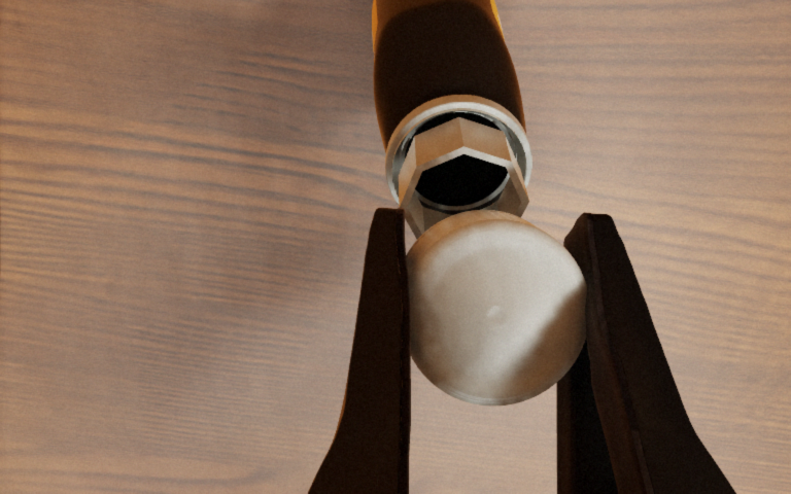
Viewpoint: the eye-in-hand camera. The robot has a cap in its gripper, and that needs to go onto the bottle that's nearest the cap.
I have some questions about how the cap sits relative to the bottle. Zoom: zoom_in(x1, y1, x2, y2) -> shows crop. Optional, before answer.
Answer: zoom_in(290, 30, 710, 450)
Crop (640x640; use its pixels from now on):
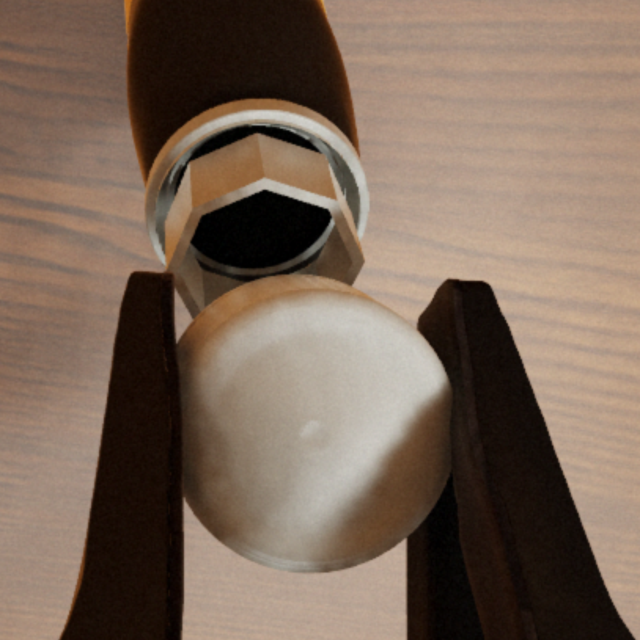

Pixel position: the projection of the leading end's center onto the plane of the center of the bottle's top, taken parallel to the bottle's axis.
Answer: (275, 298)

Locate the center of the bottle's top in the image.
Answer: (265, 266)

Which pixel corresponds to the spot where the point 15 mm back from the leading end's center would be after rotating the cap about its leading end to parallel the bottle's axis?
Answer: (307, 498)

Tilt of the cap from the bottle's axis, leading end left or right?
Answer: Left

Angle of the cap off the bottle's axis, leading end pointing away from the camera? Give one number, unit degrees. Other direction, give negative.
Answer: +27

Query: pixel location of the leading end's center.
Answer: (292, 407)

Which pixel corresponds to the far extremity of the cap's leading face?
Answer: (320, 533)

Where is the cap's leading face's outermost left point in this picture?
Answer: (160, 429)

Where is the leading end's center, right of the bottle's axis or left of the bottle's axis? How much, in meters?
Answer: Right, 0.0007 m

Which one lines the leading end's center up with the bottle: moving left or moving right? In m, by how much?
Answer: Left, 0.0007 m

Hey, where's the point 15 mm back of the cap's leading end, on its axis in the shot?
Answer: (314, 433)

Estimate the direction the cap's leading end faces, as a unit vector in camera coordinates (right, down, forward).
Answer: [-0.04, -0.12, 0.99]

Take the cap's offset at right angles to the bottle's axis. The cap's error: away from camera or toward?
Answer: Away from the camera.

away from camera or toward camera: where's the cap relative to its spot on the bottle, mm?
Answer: away from camera, 5.0 mm
